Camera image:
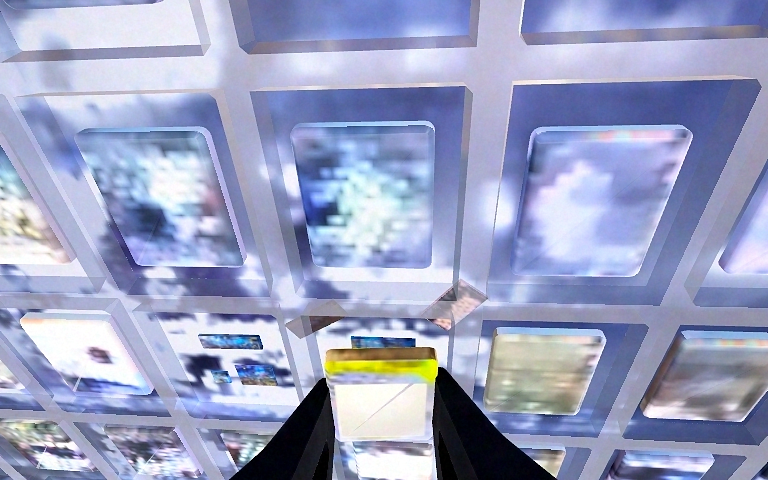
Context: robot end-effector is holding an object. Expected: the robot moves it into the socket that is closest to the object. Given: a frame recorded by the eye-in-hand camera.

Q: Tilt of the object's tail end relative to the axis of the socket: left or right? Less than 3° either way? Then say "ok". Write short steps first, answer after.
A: Leading end at (382, 388)
10 mm back along its center line: (382, 424)
If it were straight, that would be at (379, 424)
The difference has a component of 3.4 px right
At about 4.2 px/mm, that's 3.4 / 4.2 = 0.8 mm
Its tail end leans asin(0.8 / 10) = 5° that way, so its leading end points left
=> right
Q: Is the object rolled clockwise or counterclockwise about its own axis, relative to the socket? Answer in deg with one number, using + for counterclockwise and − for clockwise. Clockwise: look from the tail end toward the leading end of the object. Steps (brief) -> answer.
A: Across its leading end, its midline runs from (331, 389) to (433, 387)
Matched to the socket, that would run from (331, 389) to (433, 386)
So it's rolled about 1° clockwise
=> -1
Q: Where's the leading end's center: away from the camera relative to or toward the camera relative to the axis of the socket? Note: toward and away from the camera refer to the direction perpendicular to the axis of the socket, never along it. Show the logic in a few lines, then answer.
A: Leading end at (382, 388), socket at (381, 379)
Gap along the axis ≈ 3.2 mm
Pushed straight in, it lands at (383, 377)
Its miss has a component of 1.5 px toward the camera
Scale that way ≈ 2.33 px/mm
Offset = 1.5 / 2.33 = 0.6 mm
=> toward
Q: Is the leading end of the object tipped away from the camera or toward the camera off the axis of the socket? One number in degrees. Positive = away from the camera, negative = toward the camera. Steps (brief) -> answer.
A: If it were straight, the object would be seen about 55° from end-on
It's seen about 54° from end-on
Its tail end leans 55 - 54 = 1° toward the camera, so its leading end points away from the camera
=> 1
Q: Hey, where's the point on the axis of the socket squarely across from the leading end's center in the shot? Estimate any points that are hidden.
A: (380, 389)
